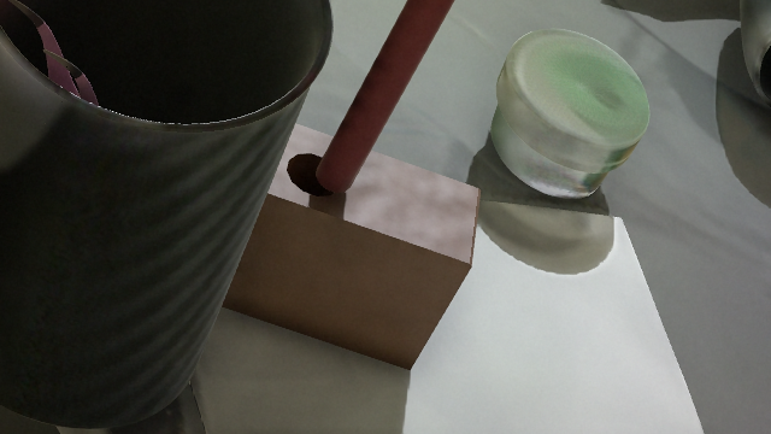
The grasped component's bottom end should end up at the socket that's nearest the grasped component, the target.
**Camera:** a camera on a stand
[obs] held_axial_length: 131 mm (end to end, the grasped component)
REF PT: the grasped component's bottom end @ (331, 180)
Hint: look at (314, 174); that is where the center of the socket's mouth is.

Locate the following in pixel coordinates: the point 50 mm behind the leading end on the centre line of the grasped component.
(414, 29)

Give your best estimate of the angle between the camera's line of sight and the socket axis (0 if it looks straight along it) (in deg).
47°

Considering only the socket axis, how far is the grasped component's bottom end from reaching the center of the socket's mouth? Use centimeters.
0.12 cm

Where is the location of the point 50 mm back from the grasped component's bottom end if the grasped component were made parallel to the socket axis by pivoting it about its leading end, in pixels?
(410, 26)

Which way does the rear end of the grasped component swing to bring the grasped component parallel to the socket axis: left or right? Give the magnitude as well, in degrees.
left, 1°

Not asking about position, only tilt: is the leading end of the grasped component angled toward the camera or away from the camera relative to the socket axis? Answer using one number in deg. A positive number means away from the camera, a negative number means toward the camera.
0

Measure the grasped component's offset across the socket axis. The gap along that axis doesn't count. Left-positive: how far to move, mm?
4.3 mm

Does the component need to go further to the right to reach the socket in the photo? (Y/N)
N
